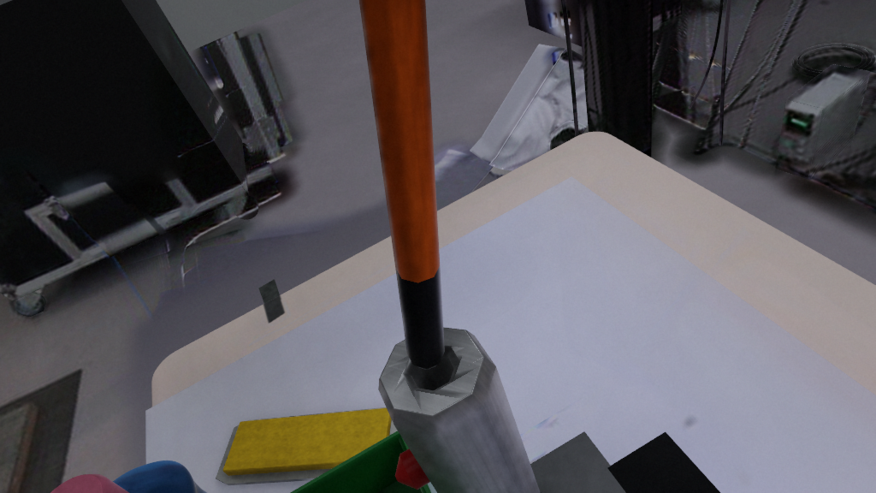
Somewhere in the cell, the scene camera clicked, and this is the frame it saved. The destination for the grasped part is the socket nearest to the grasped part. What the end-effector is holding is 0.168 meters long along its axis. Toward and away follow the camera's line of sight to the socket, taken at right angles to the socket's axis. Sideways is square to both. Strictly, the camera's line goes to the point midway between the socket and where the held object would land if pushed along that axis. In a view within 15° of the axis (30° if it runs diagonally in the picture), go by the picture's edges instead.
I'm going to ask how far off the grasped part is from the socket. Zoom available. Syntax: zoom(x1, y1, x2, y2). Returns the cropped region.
zoom(350, 290, 500, 440)
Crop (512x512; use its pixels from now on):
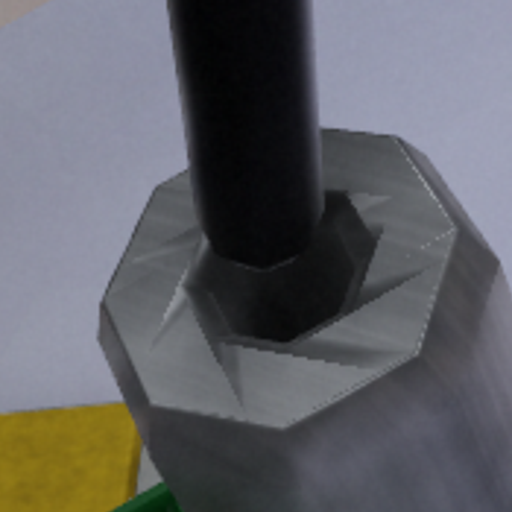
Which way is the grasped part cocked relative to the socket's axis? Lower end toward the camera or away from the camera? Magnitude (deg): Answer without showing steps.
Away, 6 degrees
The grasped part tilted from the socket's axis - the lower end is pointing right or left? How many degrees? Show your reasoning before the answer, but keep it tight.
Lower end at (262, 242)
20 mm back along its center line: (241, 21)
If it were straight, that would be at (155, 23)
The difference has a component of 77.6 px right
At about 19.05 px/mm, that's 77.6 / 19.05 = 4.1 mm
Its tail end leans asin(4.1 / 20) = 12° that way, so its lower end points left
Final answer: Left, 12 degrees
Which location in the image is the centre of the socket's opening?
(277, 263)
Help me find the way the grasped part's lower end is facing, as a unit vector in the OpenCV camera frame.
[0.04, 0.72, 0.69]
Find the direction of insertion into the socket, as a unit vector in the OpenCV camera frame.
[0.27, 0.72, 0.64]
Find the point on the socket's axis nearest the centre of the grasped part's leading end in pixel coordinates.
(266, 241)
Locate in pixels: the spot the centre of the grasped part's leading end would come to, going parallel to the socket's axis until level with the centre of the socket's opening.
(274, 265)
